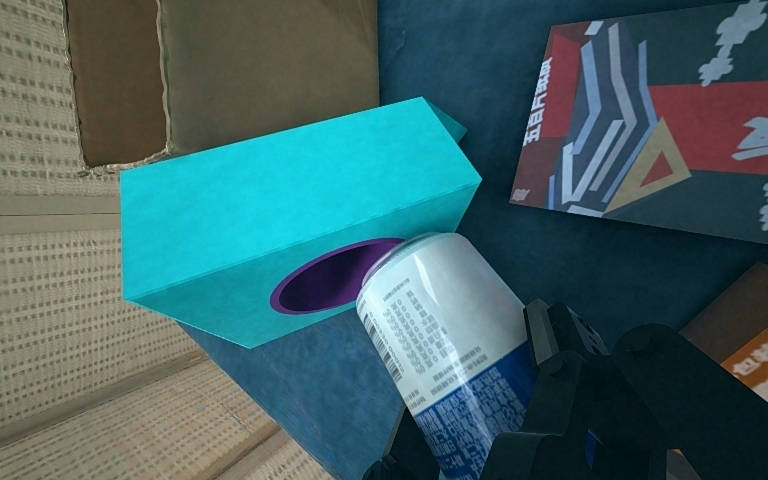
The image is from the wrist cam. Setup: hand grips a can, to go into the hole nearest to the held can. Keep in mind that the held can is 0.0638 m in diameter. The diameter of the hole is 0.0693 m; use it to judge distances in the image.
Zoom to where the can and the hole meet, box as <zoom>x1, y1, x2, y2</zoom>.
<zoom>180, 30, 630, 480</zoom>
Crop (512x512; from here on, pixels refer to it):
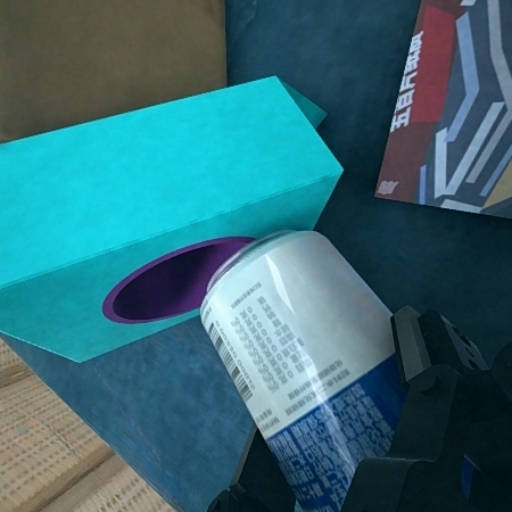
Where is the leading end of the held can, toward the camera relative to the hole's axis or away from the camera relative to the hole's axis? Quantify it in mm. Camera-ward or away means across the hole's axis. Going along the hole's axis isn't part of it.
toward, 4 mm
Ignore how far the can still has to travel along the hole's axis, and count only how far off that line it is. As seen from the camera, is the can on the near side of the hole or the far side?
near
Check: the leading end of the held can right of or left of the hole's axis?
right
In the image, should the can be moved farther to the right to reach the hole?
No
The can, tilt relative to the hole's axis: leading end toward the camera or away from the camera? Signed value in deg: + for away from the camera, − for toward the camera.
3.9
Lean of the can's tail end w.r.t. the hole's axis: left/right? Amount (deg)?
right, 7.3°
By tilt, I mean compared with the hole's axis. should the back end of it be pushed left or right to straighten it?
left
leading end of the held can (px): (254, 266)
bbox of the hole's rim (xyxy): [112, 242, 259, 319]
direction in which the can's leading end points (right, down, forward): [-0.50, -0.73, 0.47]
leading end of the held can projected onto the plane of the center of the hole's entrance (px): (249, 255)
